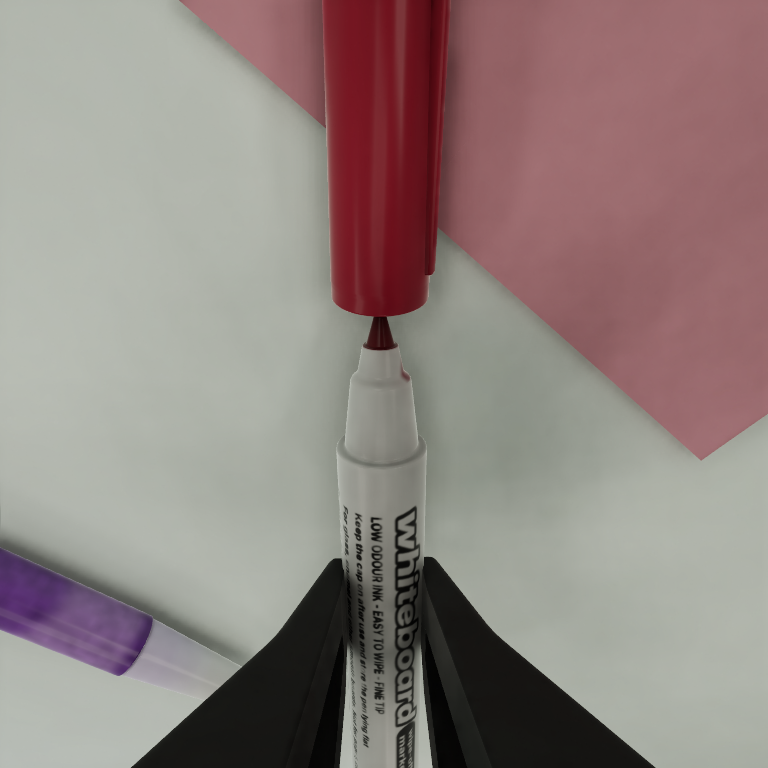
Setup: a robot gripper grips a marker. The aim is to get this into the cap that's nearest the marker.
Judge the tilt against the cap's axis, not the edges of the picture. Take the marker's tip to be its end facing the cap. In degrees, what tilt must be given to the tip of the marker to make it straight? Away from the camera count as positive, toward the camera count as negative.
-10.9°

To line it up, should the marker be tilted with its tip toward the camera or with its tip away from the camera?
Tilt it 10.9° with its tip toward the camera.

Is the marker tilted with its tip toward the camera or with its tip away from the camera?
It's tilted 10.9° with its tip away from the camera.
